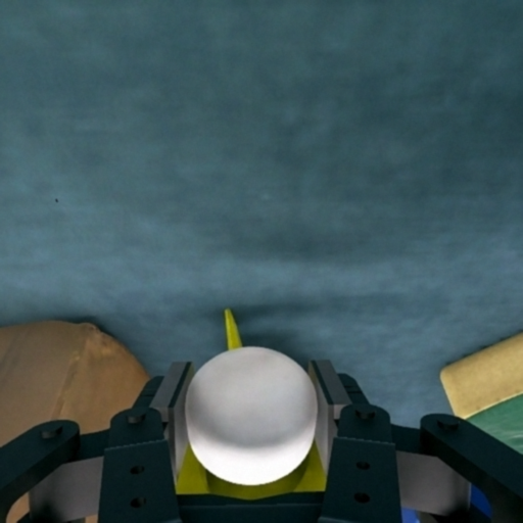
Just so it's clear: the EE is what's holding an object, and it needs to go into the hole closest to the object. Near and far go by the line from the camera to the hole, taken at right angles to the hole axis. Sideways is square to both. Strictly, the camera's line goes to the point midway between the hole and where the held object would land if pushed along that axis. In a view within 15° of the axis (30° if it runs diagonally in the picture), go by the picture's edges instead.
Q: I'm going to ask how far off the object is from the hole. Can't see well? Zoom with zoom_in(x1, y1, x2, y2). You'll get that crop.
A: zoom_in(160, 273, 410, 523)
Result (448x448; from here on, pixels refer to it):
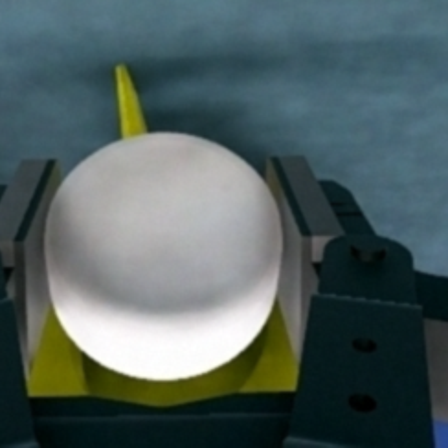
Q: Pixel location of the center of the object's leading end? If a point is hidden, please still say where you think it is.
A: [163, 265]
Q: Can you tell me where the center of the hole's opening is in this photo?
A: [167, 316]
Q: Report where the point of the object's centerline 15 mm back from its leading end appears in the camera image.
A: [163, 216]
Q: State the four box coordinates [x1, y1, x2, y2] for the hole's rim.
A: [68, 223, 269, 428]
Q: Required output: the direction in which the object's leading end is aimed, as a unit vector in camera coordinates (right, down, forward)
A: [-0.02, 0.78, 0.62]
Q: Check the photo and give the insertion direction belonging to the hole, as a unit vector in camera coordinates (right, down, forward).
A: [0.21, 0.72, 0.66]
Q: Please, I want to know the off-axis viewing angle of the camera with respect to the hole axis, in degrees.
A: 27°
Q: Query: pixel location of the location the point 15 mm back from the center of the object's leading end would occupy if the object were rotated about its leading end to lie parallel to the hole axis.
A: [143, 223]
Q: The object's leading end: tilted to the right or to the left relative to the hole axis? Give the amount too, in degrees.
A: Left, 14°
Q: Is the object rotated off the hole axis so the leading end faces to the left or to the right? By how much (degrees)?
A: Left, 14°
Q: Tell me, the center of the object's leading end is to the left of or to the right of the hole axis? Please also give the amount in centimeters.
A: Right, 0.37 cm
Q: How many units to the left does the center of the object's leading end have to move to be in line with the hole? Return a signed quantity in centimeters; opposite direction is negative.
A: 0.37
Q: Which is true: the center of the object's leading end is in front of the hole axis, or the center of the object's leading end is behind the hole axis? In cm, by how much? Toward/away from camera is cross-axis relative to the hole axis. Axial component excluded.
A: In front, 0.42 cm
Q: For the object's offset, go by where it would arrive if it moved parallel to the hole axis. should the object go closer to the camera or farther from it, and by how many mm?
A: farther from the camera, 4.2 mm
